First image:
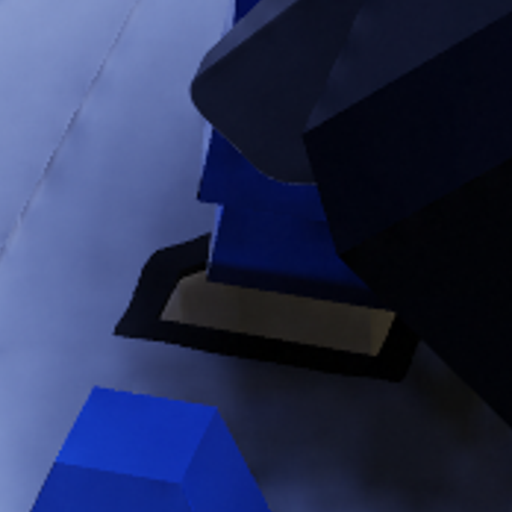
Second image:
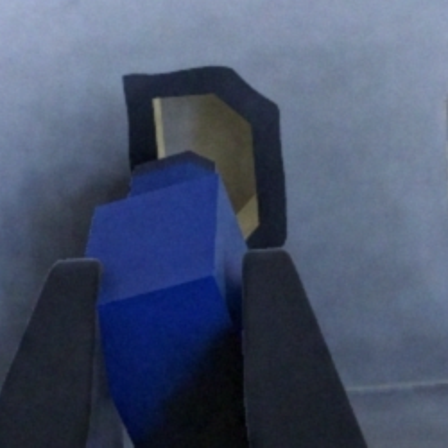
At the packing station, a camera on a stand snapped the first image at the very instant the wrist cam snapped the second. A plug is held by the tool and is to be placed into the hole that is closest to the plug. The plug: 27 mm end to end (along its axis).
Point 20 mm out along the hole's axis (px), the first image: (278, 102)
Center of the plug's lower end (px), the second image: (197, 224)
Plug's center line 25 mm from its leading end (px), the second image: (185, 382)
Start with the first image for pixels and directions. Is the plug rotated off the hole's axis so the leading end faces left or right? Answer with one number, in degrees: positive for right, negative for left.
-11
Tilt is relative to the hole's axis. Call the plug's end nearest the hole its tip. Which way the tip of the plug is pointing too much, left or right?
It points too much to the left.
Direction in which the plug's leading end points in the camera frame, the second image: [0.02, -0.42, 0.91]
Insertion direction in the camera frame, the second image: [0.00, -0.21, 0.98]
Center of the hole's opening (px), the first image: (285, 301)
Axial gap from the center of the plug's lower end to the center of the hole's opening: 5.2 mm
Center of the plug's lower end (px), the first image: (313, 263)
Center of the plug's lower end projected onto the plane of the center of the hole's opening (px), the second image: (198, 208)
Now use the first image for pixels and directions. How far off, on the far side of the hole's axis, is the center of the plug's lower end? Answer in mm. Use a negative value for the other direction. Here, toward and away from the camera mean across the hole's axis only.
-1.7
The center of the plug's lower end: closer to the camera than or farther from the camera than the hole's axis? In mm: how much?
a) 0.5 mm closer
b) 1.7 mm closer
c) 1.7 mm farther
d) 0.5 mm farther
b
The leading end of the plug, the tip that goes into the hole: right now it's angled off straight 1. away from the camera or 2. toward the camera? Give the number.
1
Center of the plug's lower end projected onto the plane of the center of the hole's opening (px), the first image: (315, 314)
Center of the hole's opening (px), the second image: (205, 182)
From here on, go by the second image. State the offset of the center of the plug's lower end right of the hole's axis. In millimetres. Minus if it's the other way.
-0.5
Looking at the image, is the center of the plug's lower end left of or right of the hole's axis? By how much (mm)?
Left, 0.5 mm
